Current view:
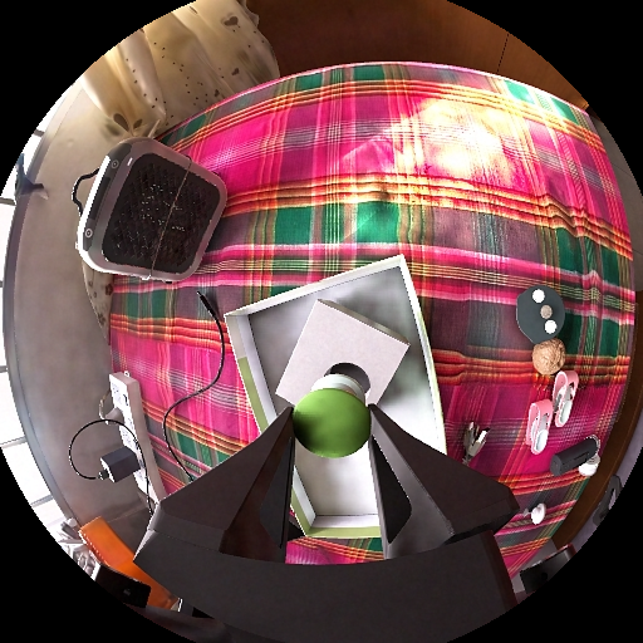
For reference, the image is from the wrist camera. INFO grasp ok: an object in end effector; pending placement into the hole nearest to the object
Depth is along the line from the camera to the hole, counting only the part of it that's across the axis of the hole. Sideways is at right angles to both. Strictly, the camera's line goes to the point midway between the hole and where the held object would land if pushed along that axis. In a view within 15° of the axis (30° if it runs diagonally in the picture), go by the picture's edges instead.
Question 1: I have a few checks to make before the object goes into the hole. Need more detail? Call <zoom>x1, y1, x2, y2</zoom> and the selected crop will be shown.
<zoom>270, 320, 400, 450</zoom>
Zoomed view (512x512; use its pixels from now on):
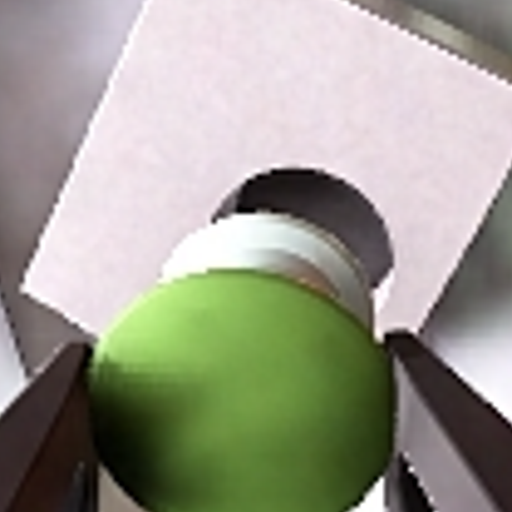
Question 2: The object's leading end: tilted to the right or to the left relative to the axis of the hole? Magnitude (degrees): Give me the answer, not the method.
Left, 7.1 degrees
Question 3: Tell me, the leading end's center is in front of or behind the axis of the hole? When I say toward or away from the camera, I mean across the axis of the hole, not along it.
In front
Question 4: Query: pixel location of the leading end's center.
(264, 316)
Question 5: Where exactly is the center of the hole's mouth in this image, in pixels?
(297, 260)
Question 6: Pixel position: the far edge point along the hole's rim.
(252, 334)
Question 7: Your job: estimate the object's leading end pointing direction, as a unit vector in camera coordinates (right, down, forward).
[0.15, -0.07, 0.99]
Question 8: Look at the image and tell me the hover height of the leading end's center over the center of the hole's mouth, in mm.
31.5 mm
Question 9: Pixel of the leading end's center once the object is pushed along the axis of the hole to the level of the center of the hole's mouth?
(304, 250)
